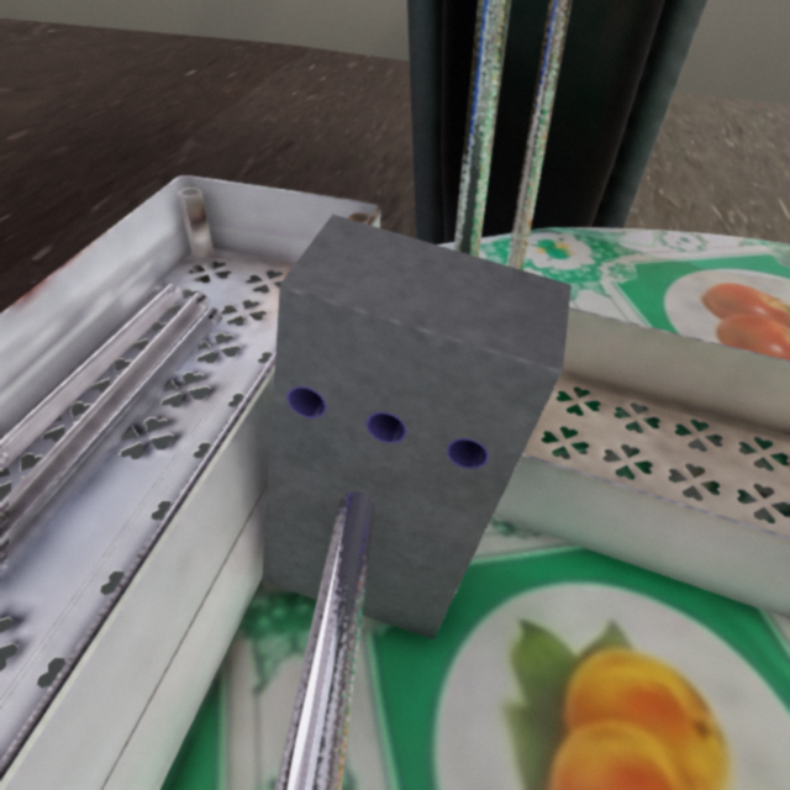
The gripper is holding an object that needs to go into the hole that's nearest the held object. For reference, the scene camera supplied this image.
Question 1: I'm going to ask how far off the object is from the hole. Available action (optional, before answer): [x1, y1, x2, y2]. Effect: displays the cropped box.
[240, 370, 470, 600]
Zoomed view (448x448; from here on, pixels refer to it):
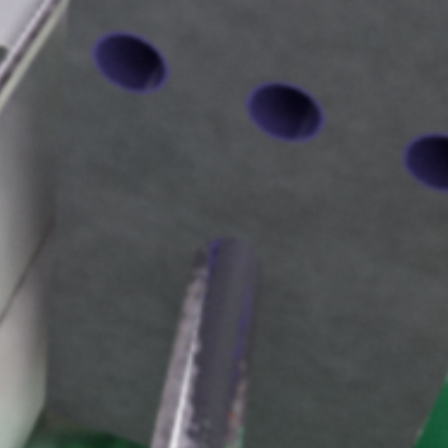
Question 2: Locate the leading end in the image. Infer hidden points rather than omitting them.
(227, 268)
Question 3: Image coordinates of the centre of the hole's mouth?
(285, 112)
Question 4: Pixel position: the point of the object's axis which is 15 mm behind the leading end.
(213, 348)
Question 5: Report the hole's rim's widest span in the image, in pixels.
73
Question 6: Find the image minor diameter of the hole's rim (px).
51
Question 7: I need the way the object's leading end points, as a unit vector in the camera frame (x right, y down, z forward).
[0.03, -0.34, 0.94]
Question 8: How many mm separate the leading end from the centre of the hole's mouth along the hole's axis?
24.6 mm
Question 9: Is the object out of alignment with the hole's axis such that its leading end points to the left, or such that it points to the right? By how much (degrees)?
6° left
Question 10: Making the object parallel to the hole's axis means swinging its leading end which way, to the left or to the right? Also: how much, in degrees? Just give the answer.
6° right
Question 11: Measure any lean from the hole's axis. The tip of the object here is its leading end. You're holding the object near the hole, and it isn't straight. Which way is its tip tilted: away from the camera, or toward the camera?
away
